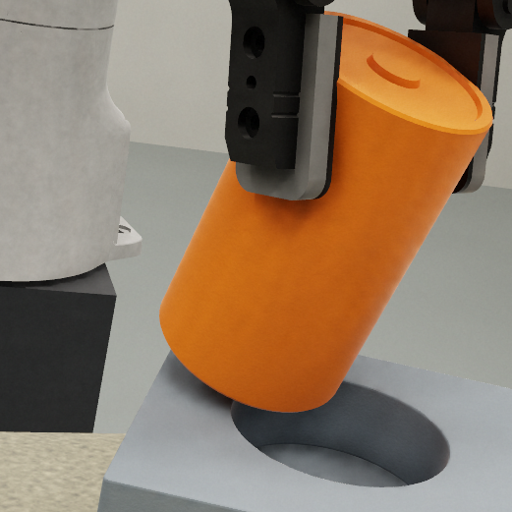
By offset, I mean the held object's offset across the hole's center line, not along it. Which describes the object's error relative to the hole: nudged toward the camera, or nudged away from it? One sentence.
It's nudged away from the camera.

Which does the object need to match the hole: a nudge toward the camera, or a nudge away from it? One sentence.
It needs a nudge toward the camera.

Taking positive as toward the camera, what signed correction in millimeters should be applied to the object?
+16.2 mm

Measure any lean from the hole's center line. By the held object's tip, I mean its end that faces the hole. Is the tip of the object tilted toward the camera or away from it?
away

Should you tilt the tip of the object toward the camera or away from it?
toward

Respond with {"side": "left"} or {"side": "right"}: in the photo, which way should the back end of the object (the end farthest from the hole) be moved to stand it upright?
{"side": "left"}

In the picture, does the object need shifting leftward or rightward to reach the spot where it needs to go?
It needs shifting rightward.
